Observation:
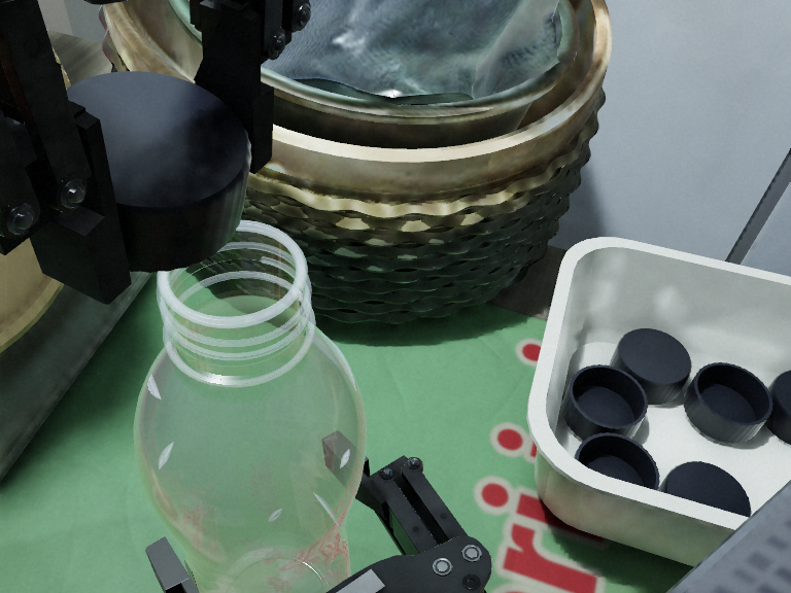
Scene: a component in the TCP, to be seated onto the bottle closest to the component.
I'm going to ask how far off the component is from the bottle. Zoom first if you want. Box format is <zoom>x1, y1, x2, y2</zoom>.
<zoom>0, 30, 470, 500</zoom>
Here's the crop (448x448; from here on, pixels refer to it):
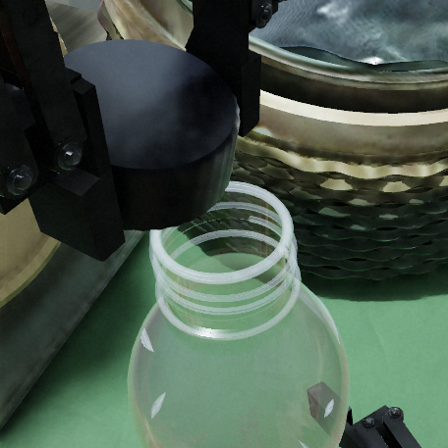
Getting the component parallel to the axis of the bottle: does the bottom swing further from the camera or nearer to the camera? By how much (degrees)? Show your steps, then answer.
If it were straight, the component would be seen about 51° from end-on
It's seen about 43° from end-on
Its tail end leans 51 - 43 = 8° nearer to the camera, so its bottom points further from the camera
So: 8° nearer
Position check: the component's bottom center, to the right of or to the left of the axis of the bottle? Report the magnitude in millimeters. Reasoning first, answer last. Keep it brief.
Bottom at (139, 159), bottle at (222, 226)
Gap along the axis ≈ 16.6 mm
Pushed straight on, it lands at (151, 213)
Its miss has a component of 67.2 px to the left
Scale that way ≈ 4.32 px/mm
Offset = 67.2 / 4.32 = 15.6 mm
So: 15.6 mm left
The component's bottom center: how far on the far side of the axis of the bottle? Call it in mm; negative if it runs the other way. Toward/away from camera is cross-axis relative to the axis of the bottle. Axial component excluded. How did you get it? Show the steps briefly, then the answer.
Bottom at (139, 159), bottle at (222, 226)
Gap along the axis ≈ 16.6 mm
Pushed straight on, it lands at (151, 213)
Its miss has a component of 23.4 px further from the camera
Scale that way ≈ 2.92 px/mm
Offset = 23.4 / 2.92 = 8.0 mm
So: 8.0
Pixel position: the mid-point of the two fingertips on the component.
(158, 163)
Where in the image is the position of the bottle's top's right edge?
(291, 215)
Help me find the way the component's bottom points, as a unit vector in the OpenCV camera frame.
[-0.27, 0.59, 0.76]
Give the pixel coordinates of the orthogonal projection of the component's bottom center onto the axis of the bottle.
(215, 173)
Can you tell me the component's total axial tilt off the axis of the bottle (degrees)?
12
